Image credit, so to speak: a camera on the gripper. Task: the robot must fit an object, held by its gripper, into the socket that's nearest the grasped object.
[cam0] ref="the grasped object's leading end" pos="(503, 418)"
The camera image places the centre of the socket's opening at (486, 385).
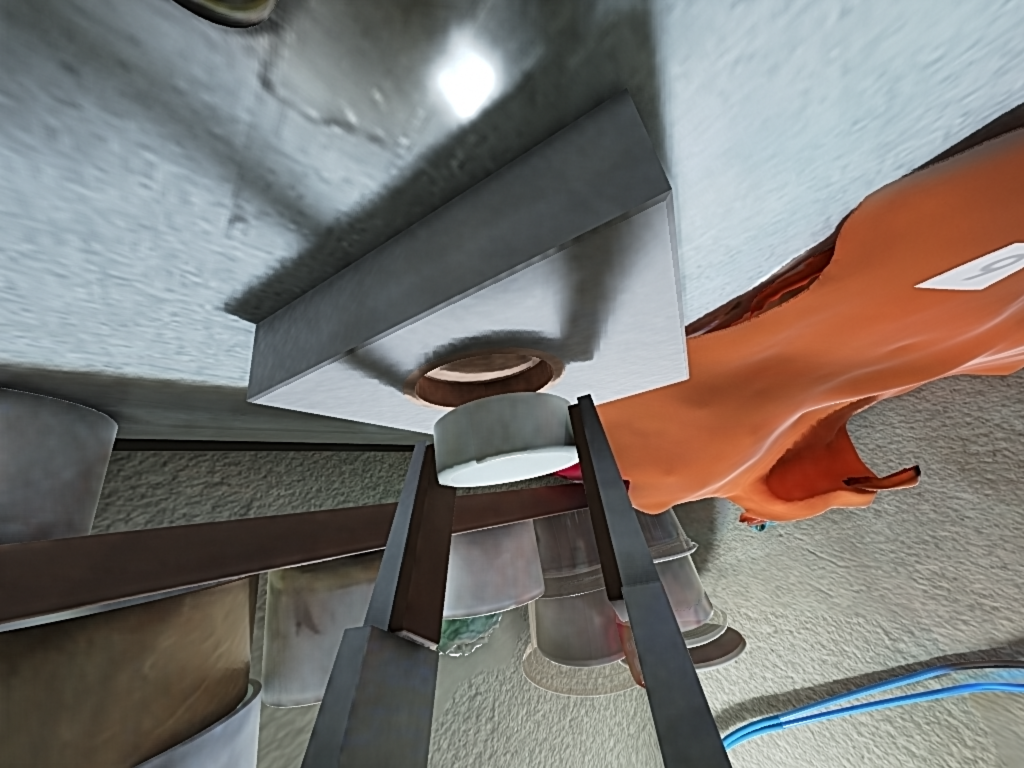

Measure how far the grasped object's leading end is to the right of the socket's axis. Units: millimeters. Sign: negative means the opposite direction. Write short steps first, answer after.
Leading end at (503, 418), socket at (486, 385)
Gap along the axis ≈ 11.5 mm
Pushed straight in, it lands at (497, 383)
Its miss has a component of 11.9 px to the right
Scale that way ≈ 3.2 px/mm
Offset = 11.9 / 3.2 = 3.7 mm
Answer: 3.7

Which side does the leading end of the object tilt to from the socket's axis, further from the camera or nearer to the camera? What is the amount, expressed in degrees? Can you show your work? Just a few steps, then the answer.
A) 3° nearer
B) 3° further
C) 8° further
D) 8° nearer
Leading end at (503, 418)
10 mm back along its center line: (508, 451)
If it were straight, that would be at (508, 451)
The difference has a component of 0.3 px nearer to the camera
At about 0.58 px/mm, that's 0.3 / 0.58 = 0.5 mm
Its rear end leans asin(0.5 / 10) = 3° that way, so its leading end points further from the camera
Answer: B

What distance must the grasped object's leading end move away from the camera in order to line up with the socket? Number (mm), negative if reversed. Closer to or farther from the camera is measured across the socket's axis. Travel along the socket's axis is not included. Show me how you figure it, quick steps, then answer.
Leading end at (503, 418), socket at (486, 385)
Gap along the axis ≈ 11.5 mm
Pushed straight in, it lands at (497, 383)
Its miss has a component of 0.1 px nearer to the camera
Scale that way ≈ 1.14 px/mm
Offset = 0.1 / 1.14 = 0.1 mm
Answer: 0.1
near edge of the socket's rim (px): (480, 355)
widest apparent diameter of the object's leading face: 140 px
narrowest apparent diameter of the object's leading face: 44 px
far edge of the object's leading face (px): (505, 436)
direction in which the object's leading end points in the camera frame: [-0.17, -0.90, 0.40]
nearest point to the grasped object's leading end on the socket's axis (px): (491, 420)
